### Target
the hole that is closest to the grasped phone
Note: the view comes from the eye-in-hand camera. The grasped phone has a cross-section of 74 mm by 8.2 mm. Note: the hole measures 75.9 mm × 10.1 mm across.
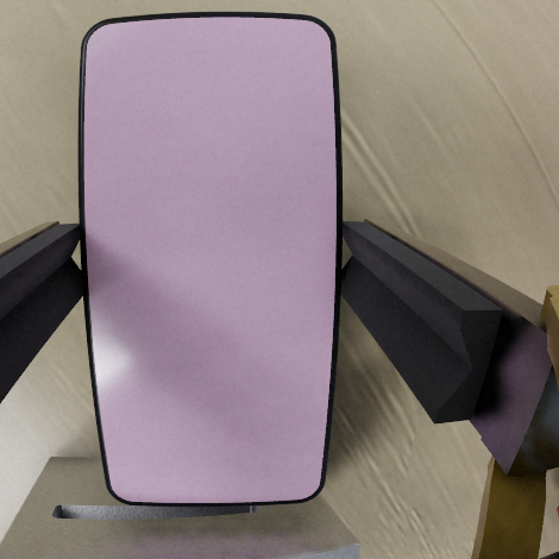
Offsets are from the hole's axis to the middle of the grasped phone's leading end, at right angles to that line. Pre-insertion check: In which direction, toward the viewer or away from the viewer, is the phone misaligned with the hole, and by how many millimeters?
Toward the viewer, 7.0 mm
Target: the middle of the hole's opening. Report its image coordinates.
[155, 511]
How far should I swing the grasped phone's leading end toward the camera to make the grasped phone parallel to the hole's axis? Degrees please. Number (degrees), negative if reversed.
9
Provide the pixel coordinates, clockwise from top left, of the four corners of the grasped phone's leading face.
[123, 493], [308, 491], [312, 504], [119, 507]
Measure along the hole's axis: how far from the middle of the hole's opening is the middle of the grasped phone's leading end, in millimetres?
7.3 mm
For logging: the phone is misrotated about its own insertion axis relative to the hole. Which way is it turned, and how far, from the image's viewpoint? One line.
clockwise 8 degrees
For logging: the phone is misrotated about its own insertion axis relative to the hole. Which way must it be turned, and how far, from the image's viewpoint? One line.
counterclockwise 8 degrees
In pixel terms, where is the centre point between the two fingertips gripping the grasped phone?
[211, 245]
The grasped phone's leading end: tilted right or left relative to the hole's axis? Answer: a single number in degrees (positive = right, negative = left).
1
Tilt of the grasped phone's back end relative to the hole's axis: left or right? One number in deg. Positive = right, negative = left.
-1
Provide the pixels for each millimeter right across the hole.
2.7
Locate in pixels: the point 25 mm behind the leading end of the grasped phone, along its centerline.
[214, 440]
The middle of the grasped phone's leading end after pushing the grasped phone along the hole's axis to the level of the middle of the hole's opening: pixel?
[216, 519]
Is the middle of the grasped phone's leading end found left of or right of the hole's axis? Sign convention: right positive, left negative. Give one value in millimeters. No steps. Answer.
21.4
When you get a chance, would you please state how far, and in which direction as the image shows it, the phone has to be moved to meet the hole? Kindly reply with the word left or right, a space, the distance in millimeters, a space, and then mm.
left 21.4 mm
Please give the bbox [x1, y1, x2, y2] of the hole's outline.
[52, 499, 258, 519]
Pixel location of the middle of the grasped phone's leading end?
[215, 502]
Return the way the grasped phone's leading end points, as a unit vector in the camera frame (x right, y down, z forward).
[0.01, 0.98, 0.21]
